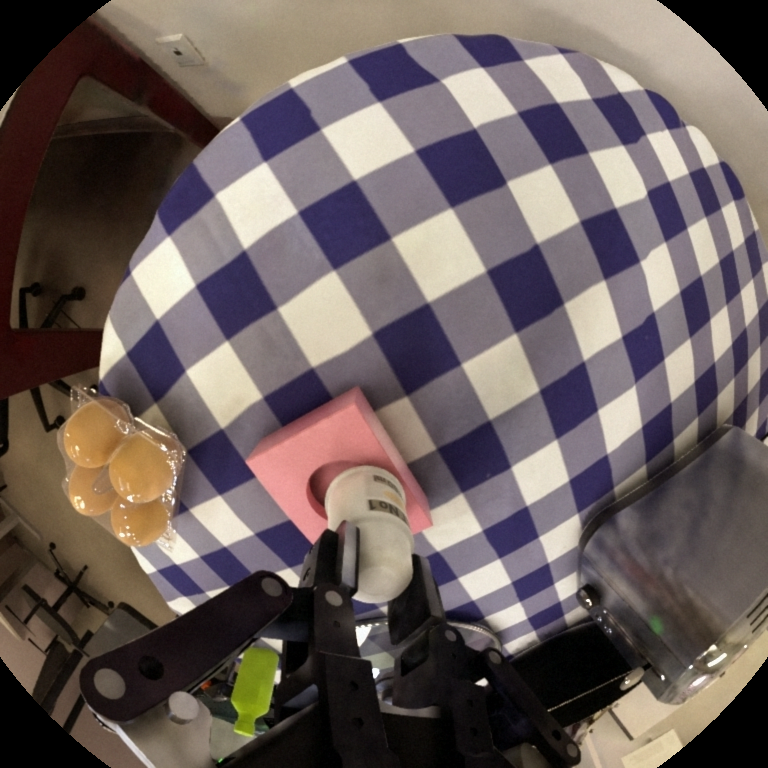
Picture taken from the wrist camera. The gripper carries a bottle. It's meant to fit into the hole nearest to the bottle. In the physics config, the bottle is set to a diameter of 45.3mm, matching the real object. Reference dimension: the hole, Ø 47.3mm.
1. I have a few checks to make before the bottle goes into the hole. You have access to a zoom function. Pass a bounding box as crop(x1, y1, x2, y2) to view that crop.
crop(270, 420, 510, 660)
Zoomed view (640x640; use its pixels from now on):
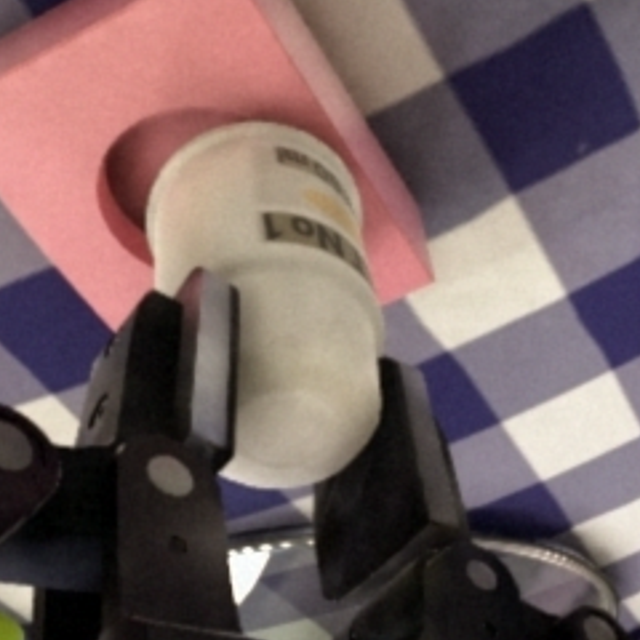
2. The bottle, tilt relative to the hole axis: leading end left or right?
left
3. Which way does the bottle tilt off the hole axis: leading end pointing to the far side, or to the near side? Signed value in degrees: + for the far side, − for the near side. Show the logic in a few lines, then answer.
Leading end at (254, 219)
50 mm back along its center line: (272, 349)
If it were straight, that would be at (246, 389)
The difference has a component of 37.8 px to the near side
At about 4.08 px/mm, that's 37.8 / 4.08 = 9.3 mm
Its tail end leans asin(9.3 / 50) = 11° that way, so its leading end points to the far side
=> 11
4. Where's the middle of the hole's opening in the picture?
(202, 200)
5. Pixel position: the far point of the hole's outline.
(196, 280)
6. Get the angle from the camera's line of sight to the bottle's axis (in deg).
26 degrees
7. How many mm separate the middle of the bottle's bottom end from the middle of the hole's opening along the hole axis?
6.1 mm
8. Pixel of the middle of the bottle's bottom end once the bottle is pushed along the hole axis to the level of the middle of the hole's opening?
(254, 203)
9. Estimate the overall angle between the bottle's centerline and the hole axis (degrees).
11 degrees
